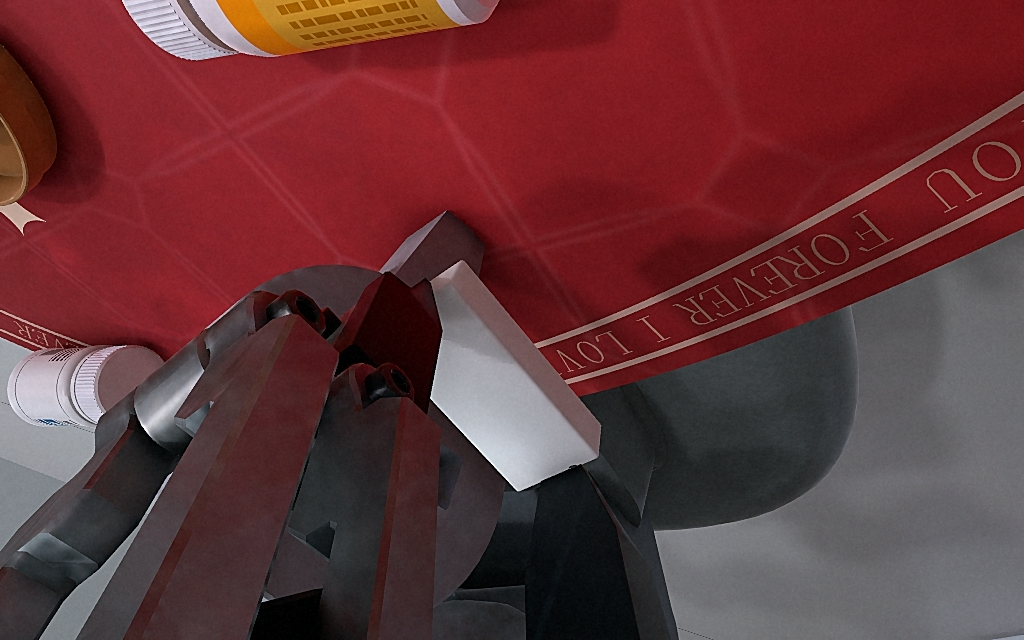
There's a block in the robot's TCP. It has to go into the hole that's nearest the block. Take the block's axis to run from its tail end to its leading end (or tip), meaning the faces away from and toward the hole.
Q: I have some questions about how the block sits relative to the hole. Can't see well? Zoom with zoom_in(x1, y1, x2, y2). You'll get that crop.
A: zoom_in(150, 150, 640, 640)
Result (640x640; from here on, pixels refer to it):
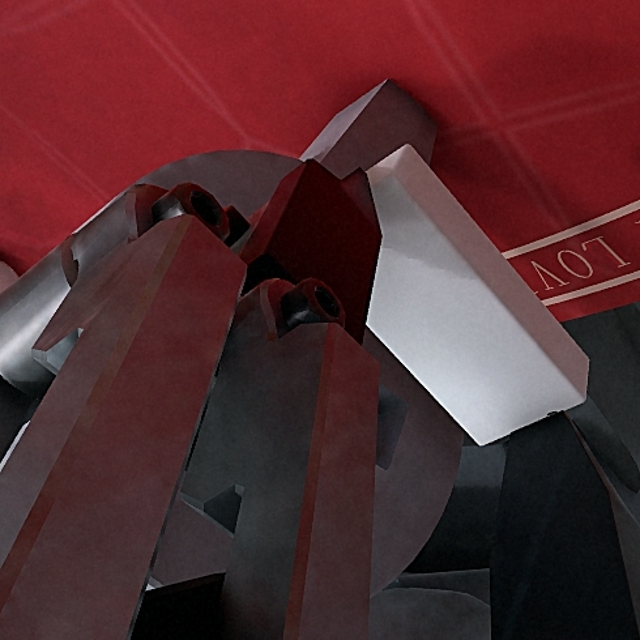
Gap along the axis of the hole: 25.0 mm
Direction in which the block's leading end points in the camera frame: [-0.77, 0.46, 0.44]
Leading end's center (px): (397, 330)
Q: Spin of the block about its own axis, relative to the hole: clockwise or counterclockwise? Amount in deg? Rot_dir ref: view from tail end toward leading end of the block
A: 11° clockwise
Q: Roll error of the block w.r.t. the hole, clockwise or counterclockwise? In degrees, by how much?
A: 11° clockwise
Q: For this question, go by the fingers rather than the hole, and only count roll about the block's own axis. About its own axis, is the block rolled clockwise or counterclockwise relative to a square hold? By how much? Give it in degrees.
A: 0°
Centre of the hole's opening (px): (295, 366)
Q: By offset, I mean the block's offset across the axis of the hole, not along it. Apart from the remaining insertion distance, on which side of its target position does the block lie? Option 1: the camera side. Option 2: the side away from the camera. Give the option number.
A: 2
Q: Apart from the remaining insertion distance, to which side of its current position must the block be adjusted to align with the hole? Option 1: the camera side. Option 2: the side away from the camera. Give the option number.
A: 1
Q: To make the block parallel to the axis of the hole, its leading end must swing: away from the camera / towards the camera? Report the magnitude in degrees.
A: 13° away
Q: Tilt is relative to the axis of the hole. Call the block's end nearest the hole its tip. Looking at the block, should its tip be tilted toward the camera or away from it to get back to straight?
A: away
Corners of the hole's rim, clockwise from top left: (195, 252), (410, 404), (387, 471), (154, 320)
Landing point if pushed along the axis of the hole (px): (314, 363)
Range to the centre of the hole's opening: 16.4 cm
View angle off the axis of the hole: 35°
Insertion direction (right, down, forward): [-0.69, 0.33, 0.65]
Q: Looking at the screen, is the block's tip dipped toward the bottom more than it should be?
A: Yes
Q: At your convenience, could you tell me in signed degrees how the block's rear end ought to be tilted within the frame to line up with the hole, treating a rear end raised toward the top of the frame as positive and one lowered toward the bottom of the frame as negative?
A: -6°
